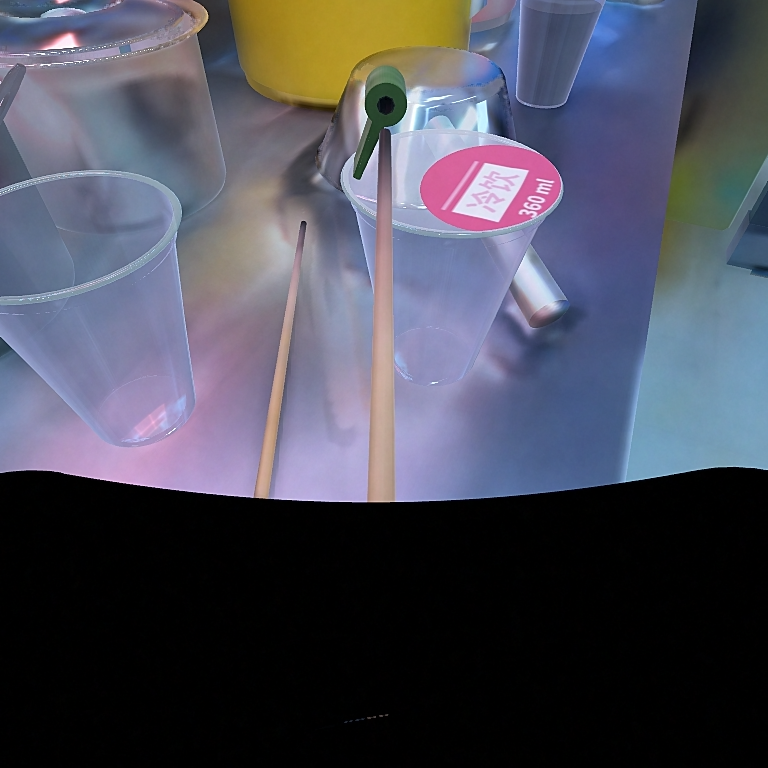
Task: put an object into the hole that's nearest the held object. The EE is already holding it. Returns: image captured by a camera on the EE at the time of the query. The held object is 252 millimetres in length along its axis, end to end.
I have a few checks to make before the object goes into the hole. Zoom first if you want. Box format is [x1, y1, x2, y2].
[330, 80, 440, 190]
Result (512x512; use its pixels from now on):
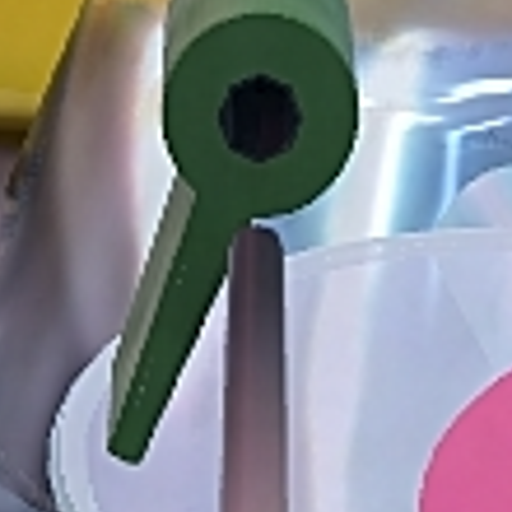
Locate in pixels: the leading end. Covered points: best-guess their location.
(256, 251)
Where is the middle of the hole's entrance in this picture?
(260, 118)
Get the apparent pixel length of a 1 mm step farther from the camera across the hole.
12.2
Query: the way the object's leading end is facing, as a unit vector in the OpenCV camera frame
[0.01, -0.80, 0.60]
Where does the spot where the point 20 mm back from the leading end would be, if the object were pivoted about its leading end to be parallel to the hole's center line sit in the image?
(259, 358)
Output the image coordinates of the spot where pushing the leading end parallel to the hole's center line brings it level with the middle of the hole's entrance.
(255, 184)
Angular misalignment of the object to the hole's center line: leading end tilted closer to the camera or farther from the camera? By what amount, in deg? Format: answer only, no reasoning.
5° closer
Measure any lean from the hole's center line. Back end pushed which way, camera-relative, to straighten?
Toward the camera.
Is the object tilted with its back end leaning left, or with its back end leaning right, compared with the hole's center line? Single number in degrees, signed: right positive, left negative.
-1
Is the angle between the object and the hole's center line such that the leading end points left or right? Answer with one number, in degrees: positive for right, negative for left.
1
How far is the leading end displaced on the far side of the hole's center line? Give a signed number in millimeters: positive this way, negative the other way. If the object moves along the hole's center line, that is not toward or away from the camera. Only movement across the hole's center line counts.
5.5
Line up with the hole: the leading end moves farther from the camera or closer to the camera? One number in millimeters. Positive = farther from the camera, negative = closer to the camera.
-5.5
